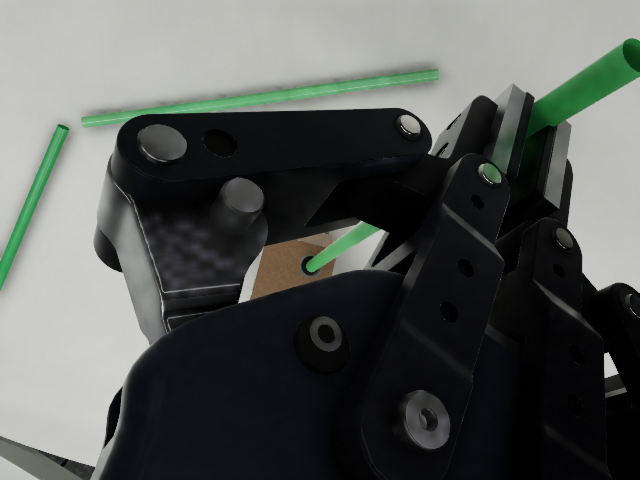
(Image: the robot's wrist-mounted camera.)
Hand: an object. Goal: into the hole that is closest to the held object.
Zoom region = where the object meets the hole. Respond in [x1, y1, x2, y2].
[250, 210, 350, 310]
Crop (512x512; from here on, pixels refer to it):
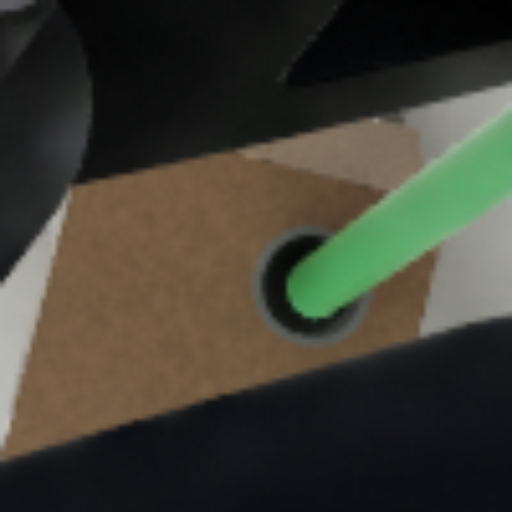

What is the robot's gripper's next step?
Tilt the object's rear end 10° left and 12° down in the image, pivoting on its leading end. Then guide it straight in.

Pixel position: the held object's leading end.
(314, 288)

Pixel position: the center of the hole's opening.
(312, 286)

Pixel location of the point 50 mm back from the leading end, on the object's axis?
(432, 213)

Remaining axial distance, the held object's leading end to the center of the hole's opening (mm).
Hard to tell when looking along the axis: roughly 0 to 20 mm. A side view would settle it.

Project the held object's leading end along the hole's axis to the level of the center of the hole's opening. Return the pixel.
(312, 288)

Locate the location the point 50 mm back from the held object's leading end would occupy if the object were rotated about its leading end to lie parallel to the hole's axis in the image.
(359, 306)
